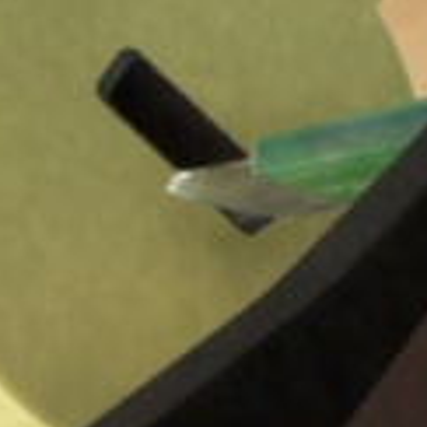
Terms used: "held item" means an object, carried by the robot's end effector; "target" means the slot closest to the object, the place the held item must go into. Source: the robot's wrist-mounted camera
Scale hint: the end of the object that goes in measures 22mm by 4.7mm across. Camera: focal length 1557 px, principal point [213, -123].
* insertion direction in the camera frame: [-0.54, 0.34, 0.77]

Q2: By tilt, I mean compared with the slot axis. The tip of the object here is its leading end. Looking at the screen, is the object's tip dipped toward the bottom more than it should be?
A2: No

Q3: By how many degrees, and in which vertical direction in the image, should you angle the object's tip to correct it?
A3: 5.0° down
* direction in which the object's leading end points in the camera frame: [-0.66, 0.28, 0.70]

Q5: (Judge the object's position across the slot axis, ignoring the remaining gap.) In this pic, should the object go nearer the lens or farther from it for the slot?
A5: Farther
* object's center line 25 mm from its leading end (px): [360, 170]
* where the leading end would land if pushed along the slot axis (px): [180, 211]
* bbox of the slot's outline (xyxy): [109, 61, 267, 222]
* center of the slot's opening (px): [193, 143]
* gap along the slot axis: 5.6 mm
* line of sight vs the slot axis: 34.7°
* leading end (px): [205, 202]

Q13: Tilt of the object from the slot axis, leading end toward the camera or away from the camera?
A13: toward

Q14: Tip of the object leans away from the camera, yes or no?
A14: No
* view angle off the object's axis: 42.0°

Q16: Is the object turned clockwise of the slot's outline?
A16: No.

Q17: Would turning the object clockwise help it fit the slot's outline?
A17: Yes.
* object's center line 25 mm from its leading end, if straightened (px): [333, 158]
